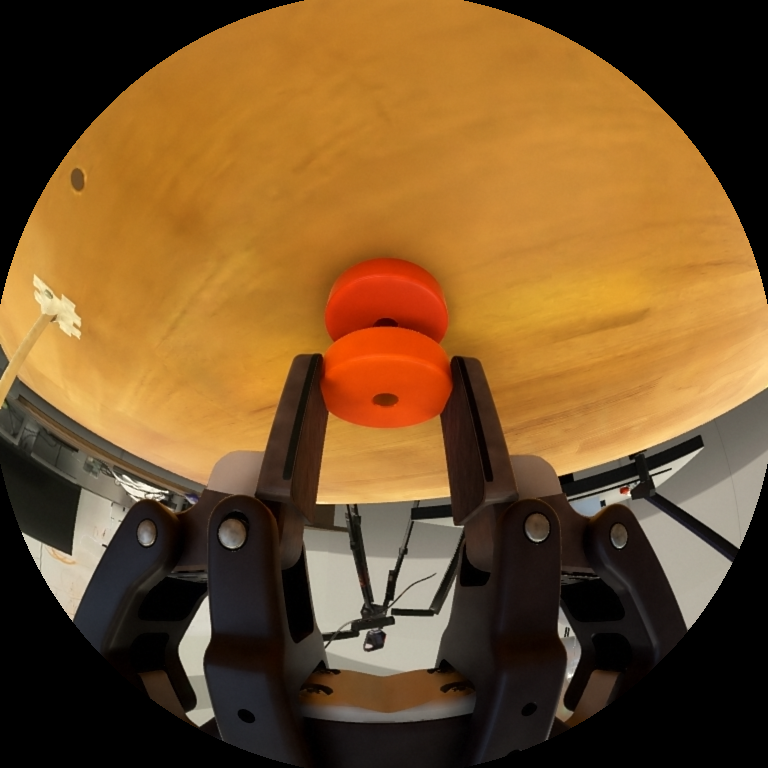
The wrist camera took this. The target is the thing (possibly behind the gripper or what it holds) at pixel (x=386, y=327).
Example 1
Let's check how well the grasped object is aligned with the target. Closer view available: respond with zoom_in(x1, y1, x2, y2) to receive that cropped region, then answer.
zoom_in(300, 250, 520, 470)
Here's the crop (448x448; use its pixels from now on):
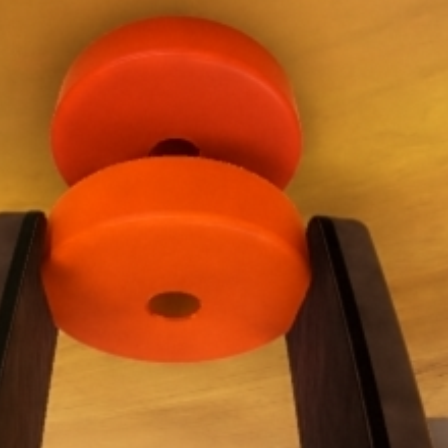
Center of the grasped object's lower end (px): (174, 247)
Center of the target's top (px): (175, 157)
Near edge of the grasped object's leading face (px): (178, 152)
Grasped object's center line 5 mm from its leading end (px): (174, 277)
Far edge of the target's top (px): (173, 235)
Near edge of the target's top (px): (179, 49)
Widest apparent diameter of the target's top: 253 px
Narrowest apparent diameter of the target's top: 183 px
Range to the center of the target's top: 7.9 cm
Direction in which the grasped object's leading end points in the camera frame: [0.01, -0.83, 0.56]
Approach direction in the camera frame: [0.03, -0.83, 0.55]
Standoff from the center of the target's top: 11 mm
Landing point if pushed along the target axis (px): (176, 189)
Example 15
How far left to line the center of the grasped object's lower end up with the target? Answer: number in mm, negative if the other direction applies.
0
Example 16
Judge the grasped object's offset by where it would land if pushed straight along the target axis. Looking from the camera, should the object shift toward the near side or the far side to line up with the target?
Near side
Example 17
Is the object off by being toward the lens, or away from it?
Away from the lens, 7 mm.
